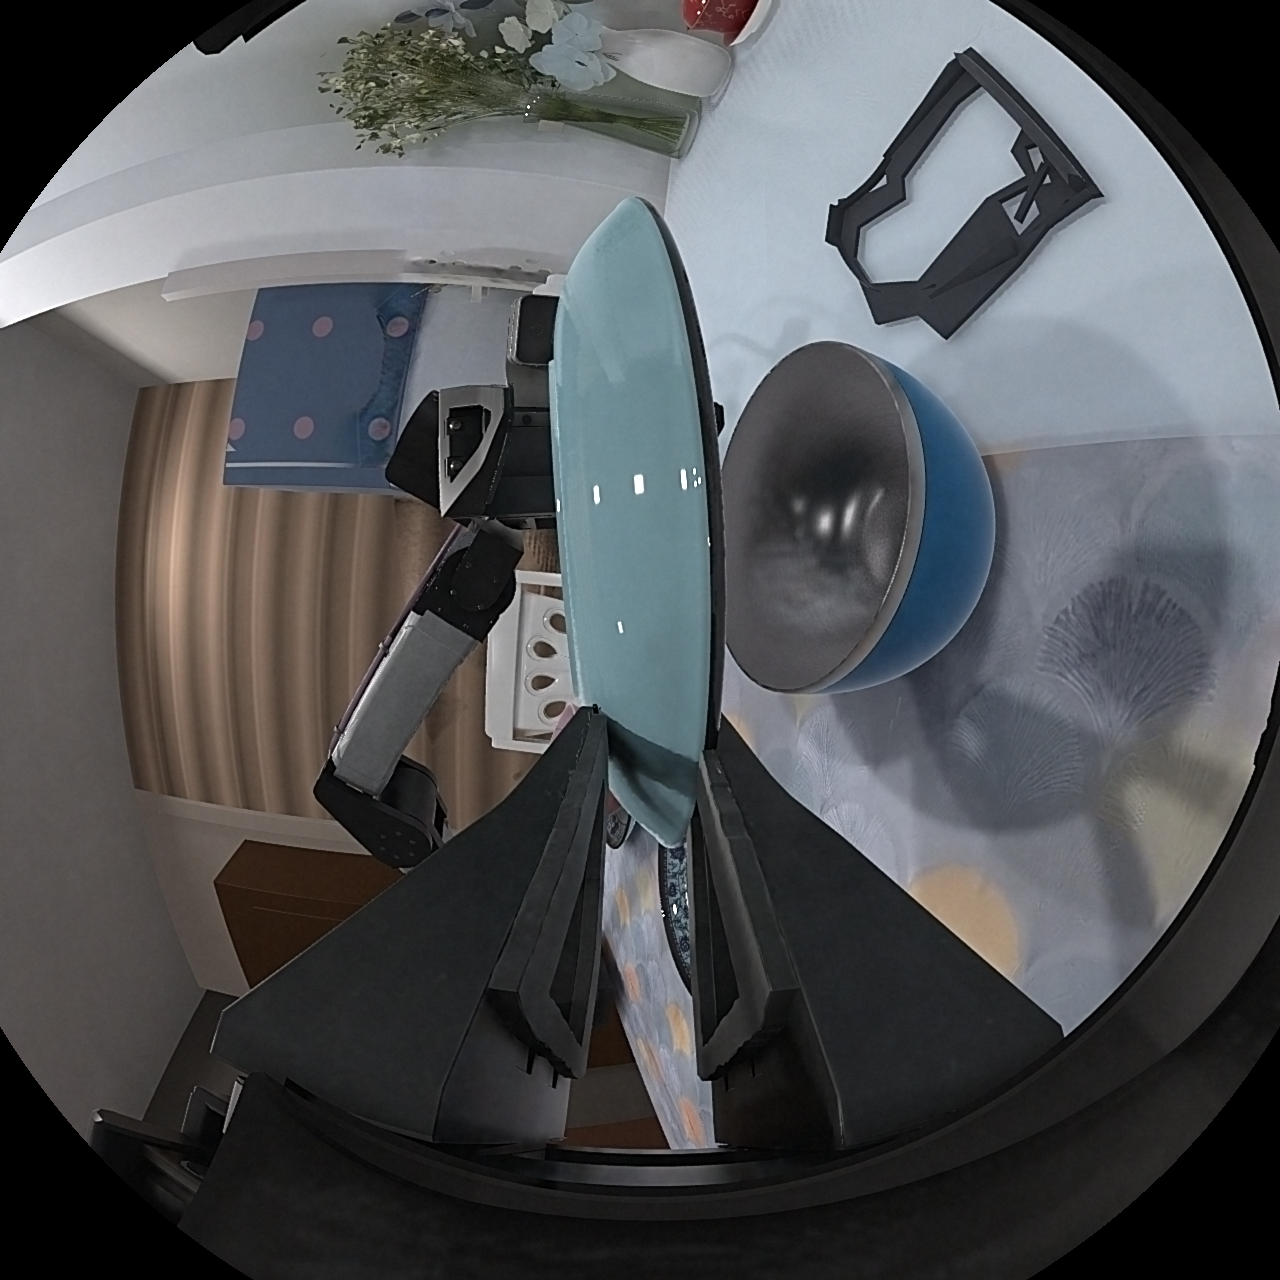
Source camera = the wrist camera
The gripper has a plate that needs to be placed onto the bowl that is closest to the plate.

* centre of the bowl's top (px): (782, 511)
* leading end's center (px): (632, 523)
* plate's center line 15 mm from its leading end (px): (580, 527)
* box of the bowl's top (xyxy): [709, 340, 911, 693]
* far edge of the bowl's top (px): (713, 503)
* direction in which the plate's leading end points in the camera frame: [0.99, -0.09, 0.13]
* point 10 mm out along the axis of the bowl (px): (757, 506)
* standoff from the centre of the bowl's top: 53.3 mm
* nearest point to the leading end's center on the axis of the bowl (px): (631, 485)
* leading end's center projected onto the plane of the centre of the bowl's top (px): (787, 546)
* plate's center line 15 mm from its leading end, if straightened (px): (581, 517)
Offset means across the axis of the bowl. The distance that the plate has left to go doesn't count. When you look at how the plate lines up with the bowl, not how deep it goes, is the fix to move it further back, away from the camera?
Yes
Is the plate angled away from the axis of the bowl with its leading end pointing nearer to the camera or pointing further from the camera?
nearer
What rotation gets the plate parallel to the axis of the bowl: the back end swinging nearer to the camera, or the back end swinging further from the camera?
nearer
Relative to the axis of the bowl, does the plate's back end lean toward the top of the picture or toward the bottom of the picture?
down
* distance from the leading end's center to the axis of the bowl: 13.2 mm
